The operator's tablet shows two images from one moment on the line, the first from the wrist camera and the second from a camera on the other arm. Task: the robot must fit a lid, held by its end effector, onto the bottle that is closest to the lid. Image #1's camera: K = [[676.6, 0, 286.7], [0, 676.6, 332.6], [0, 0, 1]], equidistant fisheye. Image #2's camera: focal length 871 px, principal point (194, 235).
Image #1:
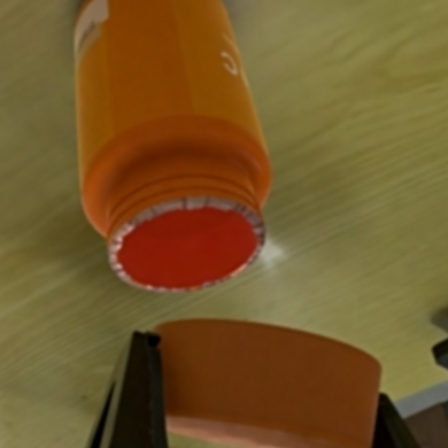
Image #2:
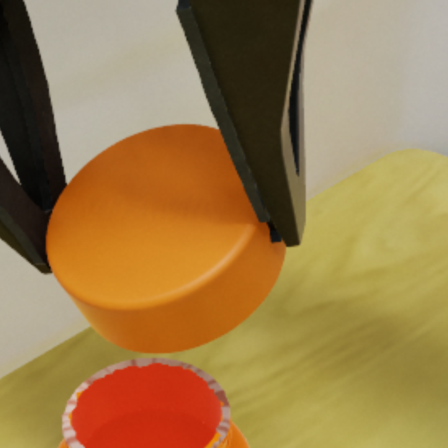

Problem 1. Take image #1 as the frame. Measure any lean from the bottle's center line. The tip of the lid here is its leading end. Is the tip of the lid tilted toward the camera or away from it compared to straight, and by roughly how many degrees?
Toward the camera, 12°
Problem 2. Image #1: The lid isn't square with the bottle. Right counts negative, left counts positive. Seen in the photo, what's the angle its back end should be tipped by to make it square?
-21°
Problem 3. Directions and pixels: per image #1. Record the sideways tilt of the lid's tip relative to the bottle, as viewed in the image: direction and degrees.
Right, 21°
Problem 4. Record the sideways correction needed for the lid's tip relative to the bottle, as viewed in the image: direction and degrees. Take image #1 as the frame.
Left, 21°
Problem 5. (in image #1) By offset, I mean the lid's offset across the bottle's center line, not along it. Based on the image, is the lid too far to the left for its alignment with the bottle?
No
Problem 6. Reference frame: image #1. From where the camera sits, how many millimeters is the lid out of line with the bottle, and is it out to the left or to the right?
12.5 mm, to the right
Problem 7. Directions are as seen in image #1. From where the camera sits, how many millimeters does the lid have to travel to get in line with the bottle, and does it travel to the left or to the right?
12.5 mm, to the left
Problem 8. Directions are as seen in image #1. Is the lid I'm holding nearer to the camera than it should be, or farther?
It's nearer than it should be.
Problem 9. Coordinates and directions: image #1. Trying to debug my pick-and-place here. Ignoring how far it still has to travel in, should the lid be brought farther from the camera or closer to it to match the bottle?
Farther
